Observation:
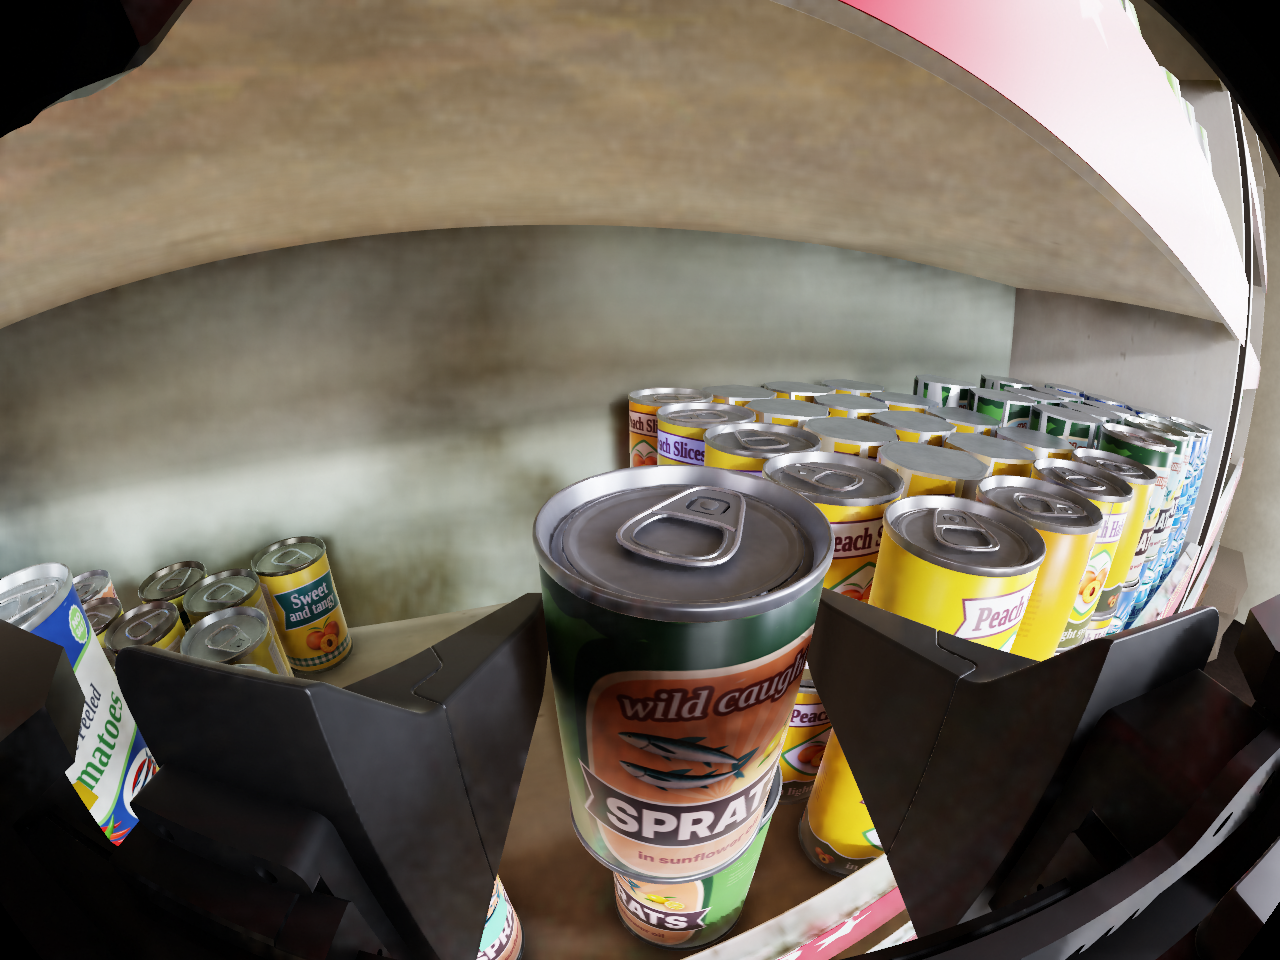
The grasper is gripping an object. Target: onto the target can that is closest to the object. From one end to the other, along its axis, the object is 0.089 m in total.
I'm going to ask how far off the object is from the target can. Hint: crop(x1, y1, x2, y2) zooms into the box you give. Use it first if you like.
crop(310, 270, 1000, 960)
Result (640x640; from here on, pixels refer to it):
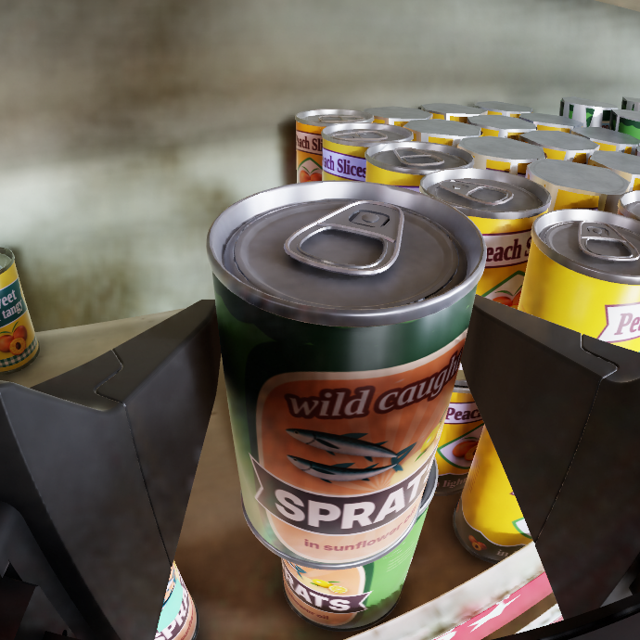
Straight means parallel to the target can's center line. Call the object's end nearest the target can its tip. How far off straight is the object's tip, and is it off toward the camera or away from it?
3°, away from the camera
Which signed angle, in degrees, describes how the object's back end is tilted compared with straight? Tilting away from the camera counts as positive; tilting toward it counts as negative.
-3°
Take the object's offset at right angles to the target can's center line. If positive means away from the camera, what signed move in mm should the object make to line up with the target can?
+12.8 mm
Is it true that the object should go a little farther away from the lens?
Yes
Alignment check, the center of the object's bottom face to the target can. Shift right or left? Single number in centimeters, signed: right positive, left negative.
0.68
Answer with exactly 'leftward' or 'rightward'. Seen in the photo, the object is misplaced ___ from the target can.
leftward
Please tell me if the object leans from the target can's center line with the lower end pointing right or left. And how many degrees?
Left, 1 degree
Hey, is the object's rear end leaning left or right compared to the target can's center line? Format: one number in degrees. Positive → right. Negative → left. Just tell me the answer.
1
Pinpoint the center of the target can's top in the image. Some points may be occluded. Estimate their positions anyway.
(355,466)
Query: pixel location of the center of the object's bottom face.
(331,493)
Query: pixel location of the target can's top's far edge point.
(357,409)
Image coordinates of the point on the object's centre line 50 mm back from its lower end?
(339,378)
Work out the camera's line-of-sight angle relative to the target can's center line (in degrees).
39 degrees
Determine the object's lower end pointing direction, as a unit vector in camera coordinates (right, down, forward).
[0.00, 0.92, 0.38]
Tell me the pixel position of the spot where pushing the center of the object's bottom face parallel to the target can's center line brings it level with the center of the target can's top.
(331,496)
